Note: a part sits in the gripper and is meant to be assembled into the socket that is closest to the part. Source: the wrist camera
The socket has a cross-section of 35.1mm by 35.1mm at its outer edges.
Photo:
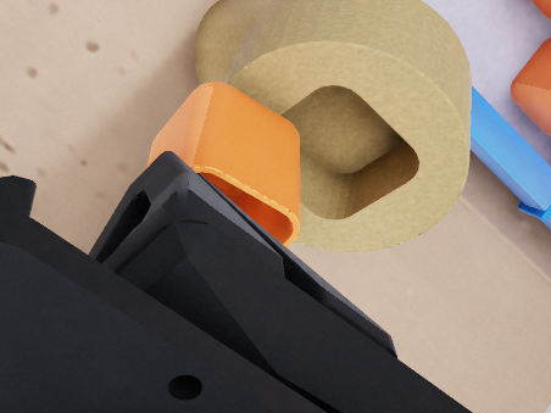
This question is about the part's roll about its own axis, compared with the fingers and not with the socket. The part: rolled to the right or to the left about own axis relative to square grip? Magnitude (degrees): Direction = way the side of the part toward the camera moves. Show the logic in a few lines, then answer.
Across its leading end, its midline runs from [175, 110] to [273, 168]
Square in the fingers, that would run from [180, 105] to [268, 173]
So it's rolled about 8° to the left
Answer: 8° left
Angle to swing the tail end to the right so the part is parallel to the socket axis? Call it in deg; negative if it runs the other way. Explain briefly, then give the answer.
Leading end at [225, 139]
10 mm back along its center line: [222, 164]
If it were straight, that would be at [216, 162]
The difference has a component of 6.5 px to the right
At about 3.97 px/mm, that's 6.5 / 3.97 = 1.6 mm
Its tail end leans asin(1.6 / 10) = 9° that way, so its leading end points to the left
Answer: -9
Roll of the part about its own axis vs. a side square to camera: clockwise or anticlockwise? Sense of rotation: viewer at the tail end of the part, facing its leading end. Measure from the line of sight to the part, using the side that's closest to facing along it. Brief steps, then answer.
Across its leading end, its midline runs from [175, 110] to [273, 168]
Square to the camera, that would run from [166, 133] to [284, 146]
So it's rolled about 29° clockwise
Answer: Clockwise
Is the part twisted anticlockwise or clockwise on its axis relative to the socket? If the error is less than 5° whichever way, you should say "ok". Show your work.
Across its leading end, its midline runs from [175, 110] to [273, 168]
Matched to the socket, that would run from [180, 105] to [268, 173]
So it's rolled about 9° anticlockwise
Answer: Anticlockwise
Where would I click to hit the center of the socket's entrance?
[333, 156]
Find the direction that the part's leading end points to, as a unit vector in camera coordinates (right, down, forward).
[0.12, -0.61, 0.78]
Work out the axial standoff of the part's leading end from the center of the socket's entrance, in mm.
3.4
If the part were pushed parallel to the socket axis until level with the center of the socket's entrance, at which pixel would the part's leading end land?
[228, 132]
